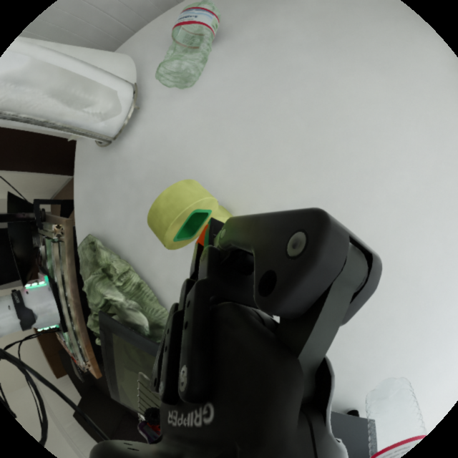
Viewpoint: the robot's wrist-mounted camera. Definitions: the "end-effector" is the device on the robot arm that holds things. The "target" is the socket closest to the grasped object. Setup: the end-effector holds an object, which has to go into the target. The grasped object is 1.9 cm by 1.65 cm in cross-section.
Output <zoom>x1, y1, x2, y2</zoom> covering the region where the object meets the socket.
<zoom>150, 160, 250, 260</zoom>
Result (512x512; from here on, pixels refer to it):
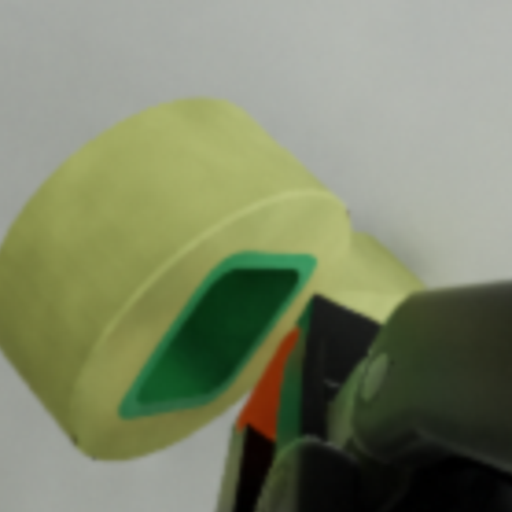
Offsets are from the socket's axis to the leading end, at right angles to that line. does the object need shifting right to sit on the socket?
no
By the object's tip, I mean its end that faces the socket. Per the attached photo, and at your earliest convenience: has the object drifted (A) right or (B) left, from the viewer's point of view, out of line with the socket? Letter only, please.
A
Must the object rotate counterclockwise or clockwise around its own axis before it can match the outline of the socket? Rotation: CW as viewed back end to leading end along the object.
clockwise
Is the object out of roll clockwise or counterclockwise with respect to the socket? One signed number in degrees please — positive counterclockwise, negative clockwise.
8
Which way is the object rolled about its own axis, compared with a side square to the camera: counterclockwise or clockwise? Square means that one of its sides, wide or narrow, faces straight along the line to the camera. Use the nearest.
counterclockwise
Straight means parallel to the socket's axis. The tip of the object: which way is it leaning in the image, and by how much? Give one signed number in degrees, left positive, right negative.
11°
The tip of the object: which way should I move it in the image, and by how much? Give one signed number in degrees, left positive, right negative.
-11°
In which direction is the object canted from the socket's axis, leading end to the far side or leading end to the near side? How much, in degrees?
near side, 11°
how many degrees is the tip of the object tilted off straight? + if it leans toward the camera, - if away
+11°
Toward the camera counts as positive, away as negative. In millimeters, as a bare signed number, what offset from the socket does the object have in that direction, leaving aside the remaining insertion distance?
-2.7
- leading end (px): (276, 362)
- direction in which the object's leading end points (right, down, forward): [-0.82, -0.57, 0.06]
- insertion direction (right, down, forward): [-0.69, -0.67, 0.27]
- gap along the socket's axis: 7.5 mm
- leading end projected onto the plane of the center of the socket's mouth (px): (241, 325)
